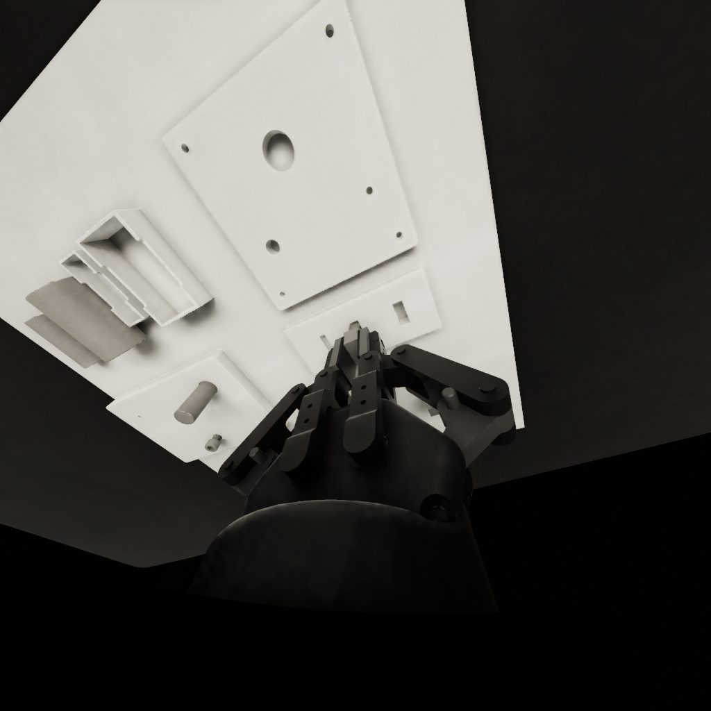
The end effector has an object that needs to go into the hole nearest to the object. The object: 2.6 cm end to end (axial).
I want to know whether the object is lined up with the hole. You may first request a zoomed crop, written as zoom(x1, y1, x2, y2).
zoom(320, 270, 420, 370)
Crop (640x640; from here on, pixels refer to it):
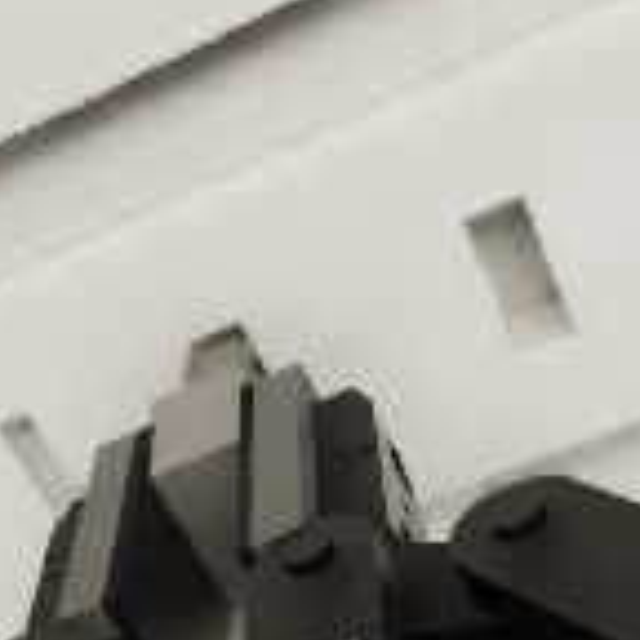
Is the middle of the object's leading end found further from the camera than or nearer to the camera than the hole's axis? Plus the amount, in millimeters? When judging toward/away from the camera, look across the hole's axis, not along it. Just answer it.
0.2 mm nearer
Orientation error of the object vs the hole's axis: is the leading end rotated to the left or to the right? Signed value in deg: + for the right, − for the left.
-2
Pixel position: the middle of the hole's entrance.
(236, 399)
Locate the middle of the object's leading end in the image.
(238, 402)
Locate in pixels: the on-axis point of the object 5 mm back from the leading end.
(238, 424)
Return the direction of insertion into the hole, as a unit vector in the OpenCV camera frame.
[0.03, -0.56, 0.83]
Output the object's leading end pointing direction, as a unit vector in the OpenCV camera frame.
[0.00, -0.61, 0.79]
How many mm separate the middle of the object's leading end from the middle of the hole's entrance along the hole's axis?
1.2 mm
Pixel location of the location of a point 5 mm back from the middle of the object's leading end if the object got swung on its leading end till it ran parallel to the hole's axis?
(237, 421)
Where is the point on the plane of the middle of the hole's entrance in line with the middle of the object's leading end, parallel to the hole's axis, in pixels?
(238, 397)
